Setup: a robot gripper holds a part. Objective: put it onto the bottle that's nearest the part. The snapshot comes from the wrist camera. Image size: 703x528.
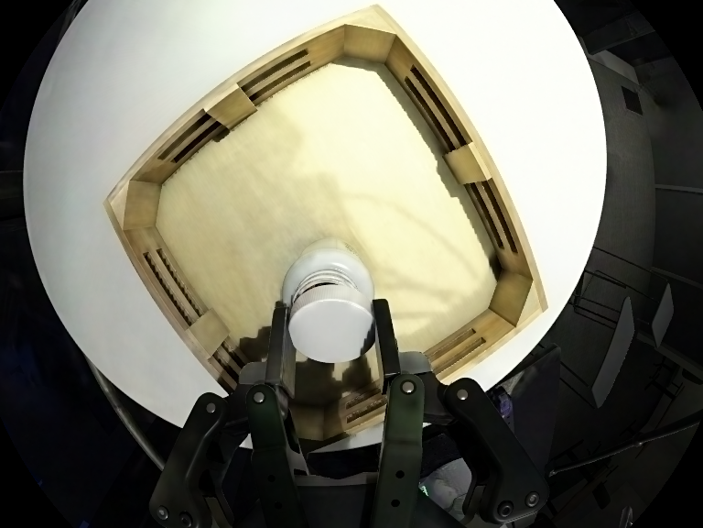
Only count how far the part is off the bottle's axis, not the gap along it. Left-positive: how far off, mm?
-3 mm

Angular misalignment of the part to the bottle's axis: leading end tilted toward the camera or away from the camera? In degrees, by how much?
18.1° toward
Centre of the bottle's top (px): (326, 312)
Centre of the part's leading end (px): (332, 319)
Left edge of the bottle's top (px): (292, 310)
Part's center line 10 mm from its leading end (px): (332, 334)
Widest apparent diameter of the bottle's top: 69 px
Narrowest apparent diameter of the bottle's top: 63 px
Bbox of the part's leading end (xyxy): [290, 284, 375, 347]
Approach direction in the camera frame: [-0.06, -0.20, 0.98]
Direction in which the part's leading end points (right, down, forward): [-0.05, -0.50, 0.87]
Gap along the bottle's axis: 8 mm
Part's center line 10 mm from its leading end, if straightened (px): (332, 328)
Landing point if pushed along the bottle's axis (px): (332, 313)
